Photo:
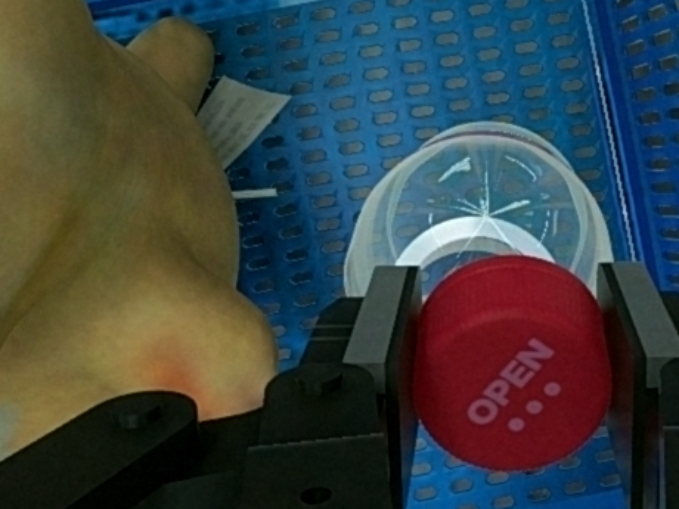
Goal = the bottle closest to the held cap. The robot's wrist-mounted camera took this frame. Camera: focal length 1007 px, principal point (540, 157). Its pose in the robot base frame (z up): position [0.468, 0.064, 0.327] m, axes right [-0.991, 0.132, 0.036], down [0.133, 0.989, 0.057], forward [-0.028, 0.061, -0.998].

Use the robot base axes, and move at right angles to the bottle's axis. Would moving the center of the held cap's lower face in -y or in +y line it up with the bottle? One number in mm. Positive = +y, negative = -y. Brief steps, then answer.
Move right ≈ -6.0 mm, along [-0.99, 0.13, 0.00]
Move down in the image ≈ 0.2 mm, along [0.13, 0.99, 0.00]
y: -6.0 × 0.13 + 0.2 × 0.99 = -0.6 mm
Answer: -0.6
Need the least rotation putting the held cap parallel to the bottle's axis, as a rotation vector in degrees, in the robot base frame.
[20, -2, 0]
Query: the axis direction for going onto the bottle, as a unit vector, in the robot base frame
[0.00, 0.00, -1.00]
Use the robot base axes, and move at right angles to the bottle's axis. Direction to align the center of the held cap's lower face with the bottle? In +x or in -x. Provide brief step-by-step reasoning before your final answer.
Move right ≈ -6.0 mm, along [-0.99, 0.13, 0.00]
Move down in the image ≈ 0.2 mm, along [0.13, 0.99, 0.00]
x: -6.0 × -0.99 + 0.2 × 0.13 = 6.0 mm
Answer: +x
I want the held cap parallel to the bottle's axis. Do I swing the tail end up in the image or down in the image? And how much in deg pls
20° up
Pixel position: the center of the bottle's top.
(475, 308)
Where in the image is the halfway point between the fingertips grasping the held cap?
(510, 339)
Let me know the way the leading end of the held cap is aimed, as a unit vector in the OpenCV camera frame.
[-0.05, -0.39, 0.92]
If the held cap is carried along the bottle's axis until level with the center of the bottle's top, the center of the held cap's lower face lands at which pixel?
(509, 306)
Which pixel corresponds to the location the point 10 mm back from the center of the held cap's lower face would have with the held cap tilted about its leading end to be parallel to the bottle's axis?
(511, 353)
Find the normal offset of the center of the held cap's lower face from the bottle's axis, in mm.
6.0
